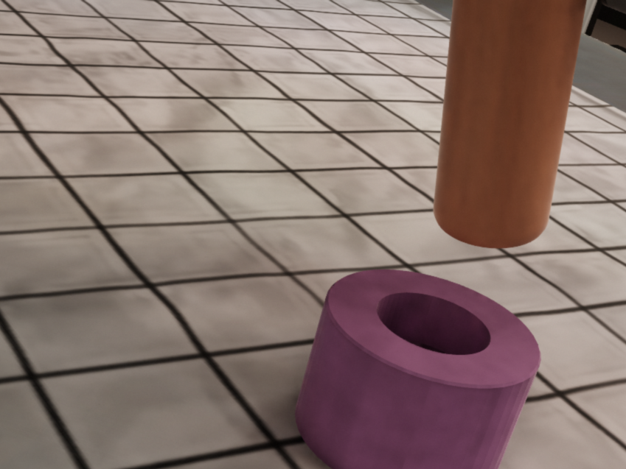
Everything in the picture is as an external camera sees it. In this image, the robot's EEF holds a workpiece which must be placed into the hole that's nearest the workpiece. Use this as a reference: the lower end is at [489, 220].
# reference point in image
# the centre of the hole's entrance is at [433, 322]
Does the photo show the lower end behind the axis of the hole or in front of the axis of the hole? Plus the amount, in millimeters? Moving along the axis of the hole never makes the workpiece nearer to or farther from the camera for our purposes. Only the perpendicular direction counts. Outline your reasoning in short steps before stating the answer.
Lower end at [489, 220], hole at [433, 322]
Gap along the axis ≈ 25.9 mm
Pushed straight in, it lands at [456, 315]
Its miss has a component of 13.5 px away from the viewer
Scale that way ≈ 1.85 px/mm
Offset = 13.5 / 1.85 = 7.3 mm
Answer: 7.3 mm behind

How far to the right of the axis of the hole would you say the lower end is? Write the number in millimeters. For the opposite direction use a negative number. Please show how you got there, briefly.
Lower end at [489, 220], hole at [433, 322]
Gap along the axis ≈ 25.9 mm
Pushed straight in, it lands at [456, 315]
Its miss has a component of 19.6 px to the right
Scale that way ≈ 4.25 px/mm
Offset = 19.6 / 4.25 = 4.6 mm
Answer: 4.6

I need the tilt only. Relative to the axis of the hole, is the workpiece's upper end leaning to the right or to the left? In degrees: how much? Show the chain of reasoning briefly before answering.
Lower end at [489, 220]
50 mm back along its center line: [518, 12]
If it were straight, that would be at [563, 6]
The difference has a component of 39.9 px to the left
At about 4.95 px/mm, that's 39.9 / 4.95 = 8.1 mm
Its upper end leans asin(8.1 / 50) = 9° that way, so its lower end points to the right
Answer: 9° left

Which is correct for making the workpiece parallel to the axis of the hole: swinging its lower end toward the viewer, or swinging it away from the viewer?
toward

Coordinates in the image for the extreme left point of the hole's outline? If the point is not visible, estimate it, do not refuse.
[377, 303]

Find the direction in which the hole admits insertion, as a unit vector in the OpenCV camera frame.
[-0.20, 0.87, 0.46]

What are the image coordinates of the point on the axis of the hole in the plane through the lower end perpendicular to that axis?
[466, 225]
